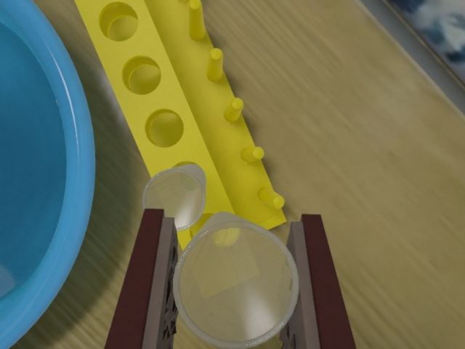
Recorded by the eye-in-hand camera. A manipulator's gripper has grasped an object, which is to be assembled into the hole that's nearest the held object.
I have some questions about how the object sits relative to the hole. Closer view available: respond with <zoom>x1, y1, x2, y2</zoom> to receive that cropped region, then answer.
<zoom>150, 170, 270, 290</zoom>
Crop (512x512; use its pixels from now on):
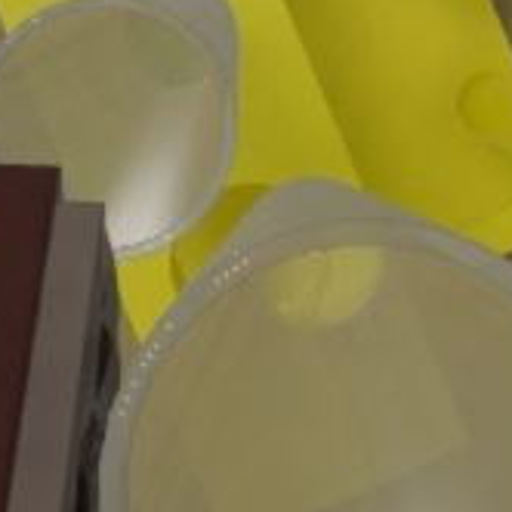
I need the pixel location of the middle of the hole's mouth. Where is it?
(251, 265)
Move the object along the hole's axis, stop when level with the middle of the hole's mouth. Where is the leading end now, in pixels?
(312, 248)
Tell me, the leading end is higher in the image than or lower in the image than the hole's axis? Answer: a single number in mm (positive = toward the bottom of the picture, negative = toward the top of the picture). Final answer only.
-2.3
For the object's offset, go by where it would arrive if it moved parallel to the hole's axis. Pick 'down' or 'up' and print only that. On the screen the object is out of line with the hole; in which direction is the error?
up
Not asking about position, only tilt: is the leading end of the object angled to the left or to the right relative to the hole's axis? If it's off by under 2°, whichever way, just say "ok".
ok
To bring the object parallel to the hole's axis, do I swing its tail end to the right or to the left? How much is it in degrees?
Right, 1.4°
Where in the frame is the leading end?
(313, 250)
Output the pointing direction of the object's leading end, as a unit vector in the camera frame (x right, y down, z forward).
[-0.03, 0.07, 1.00]
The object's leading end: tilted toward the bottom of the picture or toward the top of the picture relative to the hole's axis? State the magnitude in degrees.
Down, 5.4°
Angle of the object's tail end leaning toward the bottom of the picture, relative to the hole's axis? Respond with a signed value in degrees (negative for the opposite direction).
-5.4
